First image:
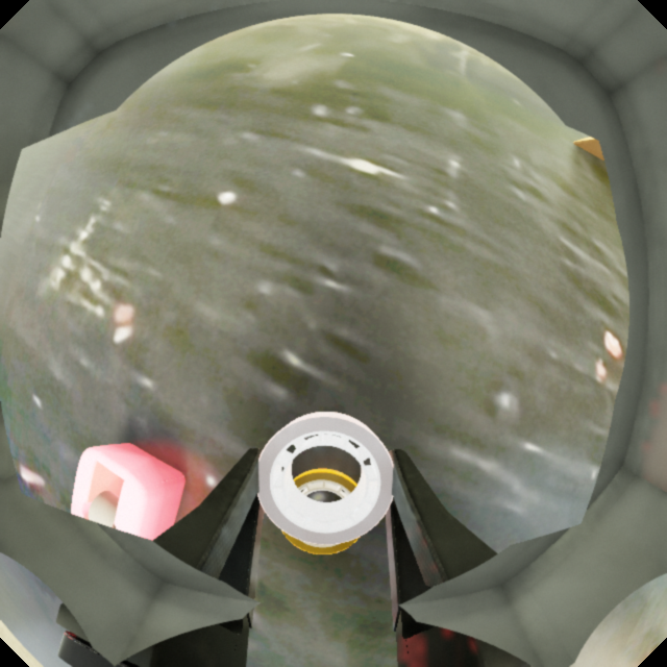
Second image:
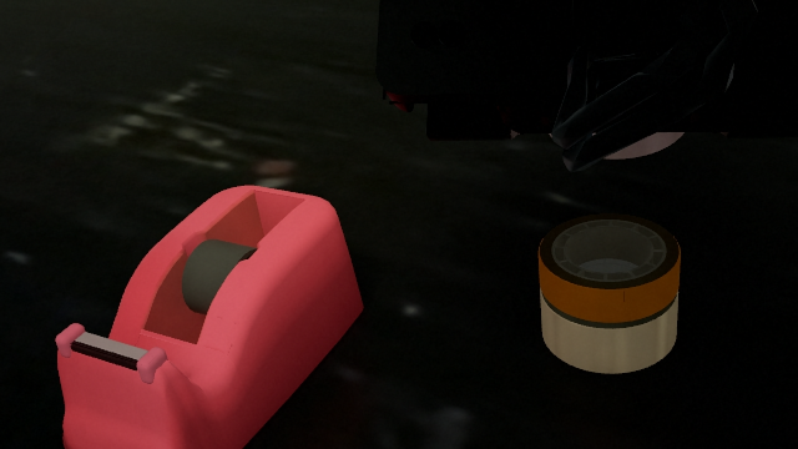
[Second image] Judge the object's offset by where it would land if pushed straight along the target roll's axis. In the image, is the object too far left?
No

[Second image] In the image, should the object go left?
Yes

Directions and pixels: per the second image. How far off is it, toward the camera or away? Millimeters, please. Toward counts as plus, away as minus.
-25.6 mm

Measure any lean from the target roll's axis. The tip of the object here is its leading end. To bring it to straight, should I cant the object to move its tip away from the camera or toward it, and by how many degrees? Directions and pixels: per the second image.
Tip toward the camera, 8°
